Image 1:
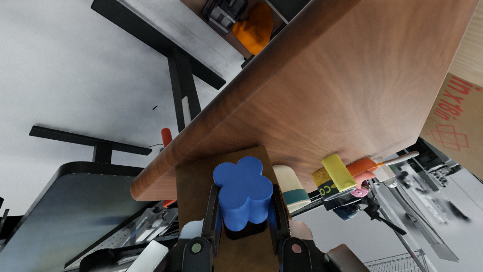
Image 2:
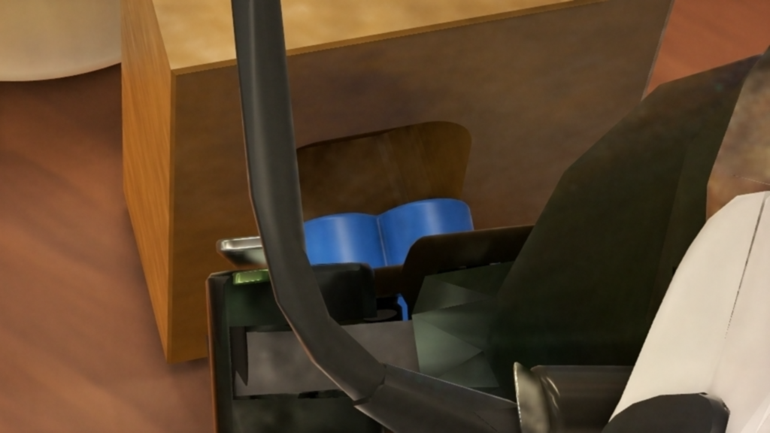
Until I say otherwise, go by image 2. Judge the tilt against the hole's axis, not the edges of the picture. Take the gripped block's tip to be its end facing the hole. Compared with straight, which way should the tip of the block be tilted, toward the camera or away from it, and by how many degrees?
Away from the camera, 11.4°
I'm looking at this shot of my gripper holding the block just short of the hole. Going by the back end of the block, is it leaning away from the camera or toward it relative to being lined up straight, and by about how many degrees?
Away from the camera, 11.4°
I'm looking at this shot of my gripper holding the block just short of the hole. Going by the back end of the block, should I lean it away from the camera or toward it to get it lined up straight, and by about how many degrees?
Toward the camera, 11.4°
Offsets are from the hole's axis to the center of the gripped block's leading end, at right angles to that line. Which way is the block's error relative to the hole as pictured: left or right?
Left
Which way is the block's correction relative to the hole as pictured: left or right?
Right
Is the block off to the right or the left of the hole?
It's off to the left.
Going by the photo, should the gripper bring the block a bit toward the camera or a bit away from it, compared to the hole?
A bit toward the camera, 1.7 mm.
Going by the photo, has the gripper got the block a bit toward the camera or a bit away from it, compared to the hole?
A bit away from the camera, 1.7 mm.
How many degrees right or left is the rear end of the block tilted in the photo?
5.7° left.
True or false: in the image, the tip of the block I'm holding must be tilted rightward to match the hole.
False
